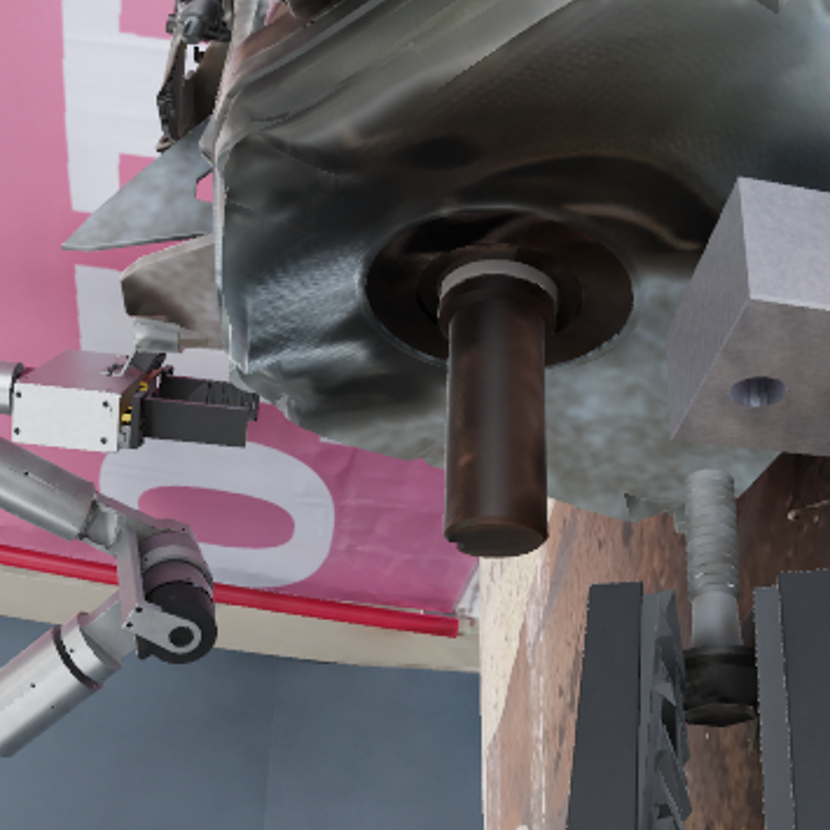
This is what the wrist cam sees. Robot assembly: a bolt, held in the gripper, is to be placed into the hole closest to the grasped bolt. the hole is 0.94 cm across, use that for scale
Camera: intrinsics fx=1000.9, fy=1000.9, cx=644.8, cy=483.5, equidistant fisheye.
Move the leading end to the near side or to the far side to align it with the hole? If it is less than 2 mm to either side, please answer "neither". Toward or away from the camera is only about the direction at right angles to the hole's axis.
neither
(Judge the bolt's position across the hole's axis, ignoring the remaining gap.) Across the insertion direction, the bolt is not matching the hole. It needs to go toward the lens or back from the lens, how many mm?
Back from the lens, 1.1 mm.
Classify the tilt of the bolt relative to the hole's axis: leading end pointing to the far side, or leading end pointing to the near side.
far side
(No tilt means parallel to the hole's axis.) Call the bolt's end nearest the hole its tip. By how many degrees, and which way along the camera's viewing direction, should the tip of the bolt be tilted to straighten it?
6° toward the camera
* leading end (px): (709, 482)
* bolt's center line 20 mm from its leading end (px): (714, 601)
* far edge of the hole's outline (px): (758, 407)
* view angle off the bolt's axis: 58 degrees
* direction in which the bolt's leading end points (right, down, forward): [-0.01, -0.85, 0.53]
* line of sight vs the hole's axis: 59 degrees
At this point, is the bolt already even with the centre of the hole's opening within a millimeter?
no
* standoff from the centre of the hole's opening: 16.1 mm
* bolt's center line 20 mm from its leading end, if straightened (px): (715, 607)
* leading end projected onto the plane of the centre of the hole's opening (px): (704, 392)
